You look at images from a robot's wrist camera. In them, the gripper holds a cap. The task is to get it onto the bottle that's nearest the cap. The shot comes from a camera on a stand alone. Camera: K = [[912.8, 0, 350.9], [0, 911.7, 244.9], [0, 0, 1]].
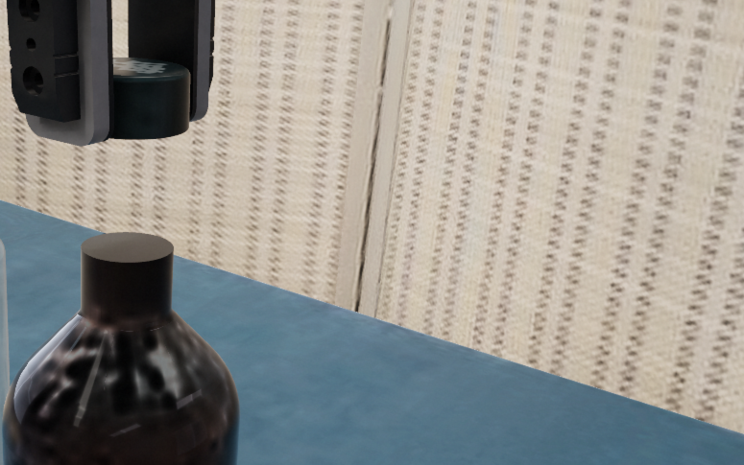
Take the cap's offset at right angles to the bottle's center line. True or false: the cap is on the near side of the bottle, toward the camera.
True
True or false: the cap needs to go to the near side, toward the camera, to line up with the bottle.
False
